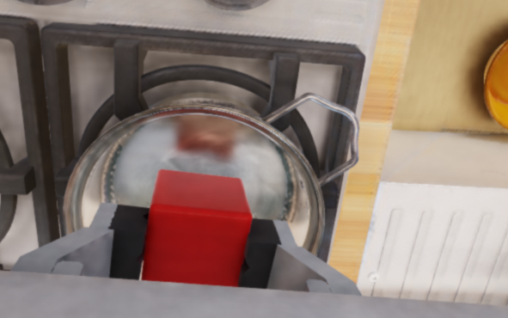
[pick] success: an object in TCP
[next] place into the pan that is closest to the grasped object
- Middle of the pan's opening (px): (197, 228)
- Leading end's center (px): (195, 210)
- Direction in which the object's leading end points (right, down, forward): [-0.14, -0.32, 0.94]
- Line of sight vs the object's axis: 27°
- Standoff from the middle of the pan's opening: 5 mm
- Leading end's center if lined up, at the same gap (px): (196, 235)
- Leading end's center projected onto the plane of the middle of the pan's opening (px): (196, 203)
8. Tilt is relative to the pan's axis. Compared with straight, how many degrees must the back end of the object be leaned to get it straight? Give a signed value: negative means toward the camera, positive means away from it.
+4°
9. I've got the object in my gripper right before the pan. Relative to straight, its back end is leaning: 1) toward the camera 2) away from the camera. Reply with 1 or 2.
1
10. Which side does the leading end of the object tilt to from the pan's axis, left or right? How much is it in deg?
Left, 4°
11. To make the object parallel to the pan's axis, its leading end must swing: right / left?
Right
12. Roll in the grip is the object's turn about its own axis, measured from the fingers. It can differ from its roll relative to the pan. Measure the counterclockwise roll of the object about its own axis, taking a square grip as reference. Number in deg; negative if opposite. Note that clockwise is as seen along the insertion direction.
0
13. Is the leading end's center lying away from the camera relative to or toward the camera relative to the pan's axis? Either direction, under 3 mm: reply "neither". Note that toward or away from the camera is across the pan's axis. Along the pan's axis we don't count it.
Toward
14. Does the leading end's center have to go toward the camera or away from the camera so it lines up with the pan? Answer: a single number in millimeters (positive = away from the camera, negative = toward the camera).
11
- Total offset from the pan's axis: 11 mm
